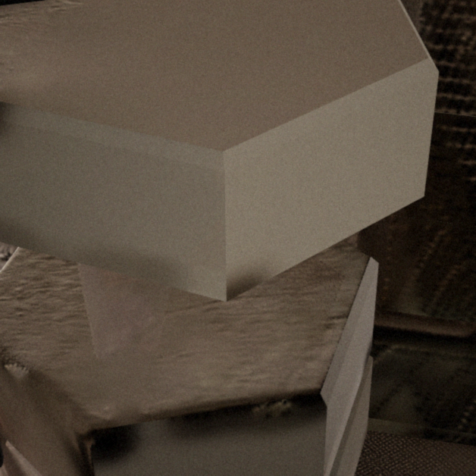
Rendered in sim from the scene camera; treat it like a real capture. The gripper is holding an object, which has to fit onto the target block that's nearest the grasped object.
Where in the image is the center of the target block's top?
(174, 284)
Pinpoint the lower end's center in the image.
(193, 147)
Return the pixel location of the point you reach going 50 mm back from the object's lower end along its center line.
(190, 57)
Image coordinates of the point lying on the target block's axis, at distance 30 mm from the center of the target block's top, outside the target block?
(172, 240)
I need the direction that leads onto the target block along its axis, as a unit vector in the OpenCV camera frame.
[0.01, 0.79, 0.61]
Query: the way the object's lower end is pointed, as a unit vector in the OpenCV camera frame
[0.00, 0.78, 0.63]
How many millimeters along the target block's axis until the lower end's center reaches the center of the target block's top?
92.3 mm
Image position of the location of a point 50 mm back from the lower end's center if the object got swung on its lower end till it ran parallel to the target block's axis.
(190, 56)
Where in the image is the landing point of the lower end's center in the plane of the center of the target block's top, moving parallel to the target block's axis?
(199, 292)
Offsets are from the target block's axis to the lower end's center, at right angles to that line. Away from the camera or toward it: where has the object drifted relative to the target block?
Toward it
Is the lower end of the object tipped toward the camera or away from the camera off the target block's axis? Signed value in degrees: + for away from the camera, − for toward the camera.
1
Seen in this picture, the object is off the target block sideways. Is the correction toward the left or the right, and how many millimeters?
Toward the left, 12.8 mm
